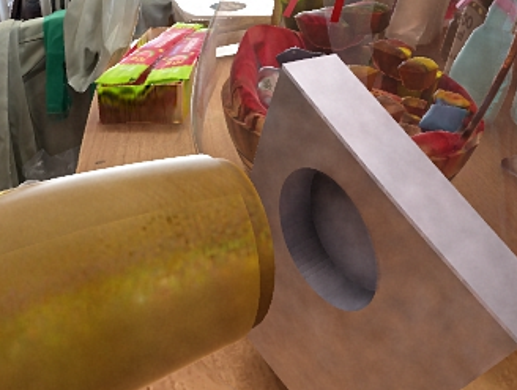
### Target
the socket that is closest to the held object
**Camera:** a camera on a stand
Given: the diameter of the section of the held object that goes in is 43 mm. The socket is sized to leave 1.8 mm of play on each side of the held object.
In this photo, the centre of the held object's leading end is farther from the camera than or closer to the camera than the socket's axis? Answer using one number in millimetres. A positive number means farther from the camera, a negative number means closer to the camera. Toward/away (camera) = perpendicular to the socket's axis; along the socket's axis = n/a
-15

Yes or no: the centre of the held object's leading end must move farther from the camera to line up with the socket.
Yes

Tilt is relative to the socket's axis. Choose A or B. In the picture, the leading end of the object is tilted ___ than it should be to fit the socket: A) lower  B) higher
A

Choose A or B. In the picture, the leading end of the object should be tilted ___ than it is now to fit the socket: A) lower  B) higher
B

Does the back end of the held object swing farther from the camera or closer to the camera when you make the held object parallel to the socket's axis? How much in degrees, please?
Farther, 11 degrees

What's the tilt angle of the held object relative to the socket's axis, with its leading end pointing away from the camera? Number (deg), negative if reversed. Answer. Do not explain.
11

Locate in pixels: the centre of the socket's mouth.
(323, 242)

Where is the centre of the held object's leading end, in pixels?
(224, 246)

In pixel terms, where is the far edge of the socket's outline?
(291, 257)

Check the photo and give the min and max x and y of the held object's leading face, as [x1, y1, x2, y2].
[185, 158, 274, 329]

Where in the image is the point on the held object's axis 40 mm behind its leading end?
(68, 296)

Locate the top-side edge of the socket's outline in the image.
(292, 172)

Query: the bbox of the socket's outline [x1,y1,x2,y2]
[279, 167, 377, 311]

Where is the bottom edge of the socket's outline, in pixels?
(356, 311)

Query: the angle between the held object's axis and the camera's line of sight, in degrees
59 degrees

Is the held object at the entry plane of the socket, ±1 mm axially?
No

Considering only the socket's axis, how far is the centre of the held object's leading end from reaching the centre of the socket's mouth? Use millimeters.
35 mm

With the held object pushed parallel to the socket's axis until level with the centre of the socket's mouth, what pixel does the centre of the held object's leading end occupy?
(332, 193)
